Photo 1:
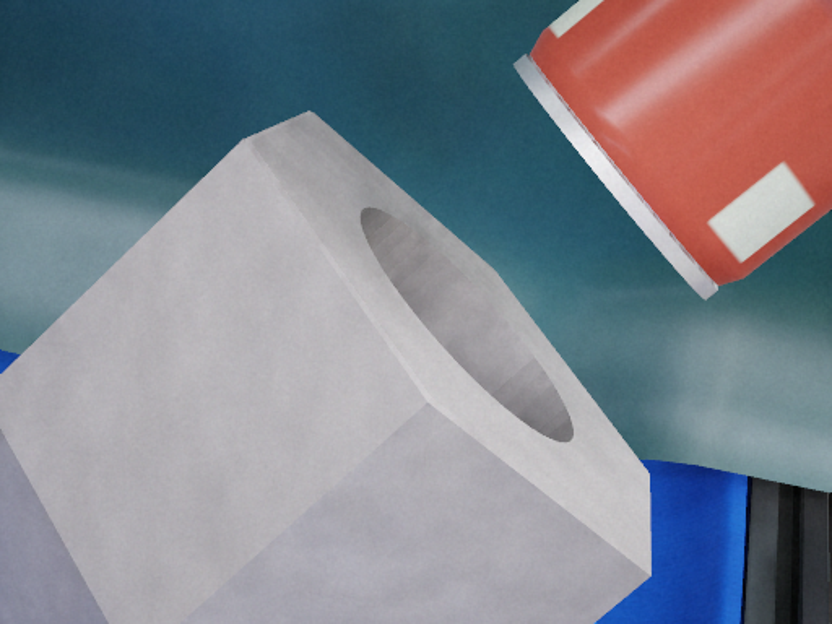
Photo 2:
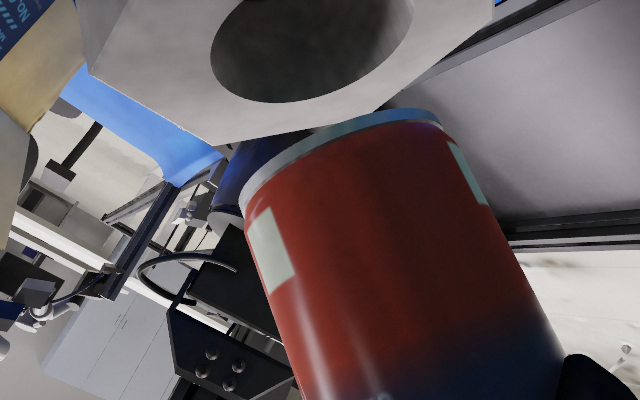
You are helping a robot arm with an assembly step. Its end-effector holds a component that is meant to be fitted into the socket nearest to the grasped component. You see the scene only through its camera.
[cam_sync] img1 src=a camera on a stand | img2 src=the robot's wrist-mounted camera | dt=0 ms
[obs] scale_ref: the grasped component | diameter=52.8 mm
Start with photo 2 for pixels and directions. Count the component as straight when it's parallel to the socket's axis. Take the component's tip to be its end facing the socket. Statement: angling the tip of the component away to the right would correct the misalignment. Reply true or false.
true

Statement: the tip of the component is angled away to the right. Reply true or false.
false

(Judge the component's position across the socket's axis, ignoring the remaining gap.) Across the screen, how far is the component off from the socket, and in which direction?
4 mm to the left
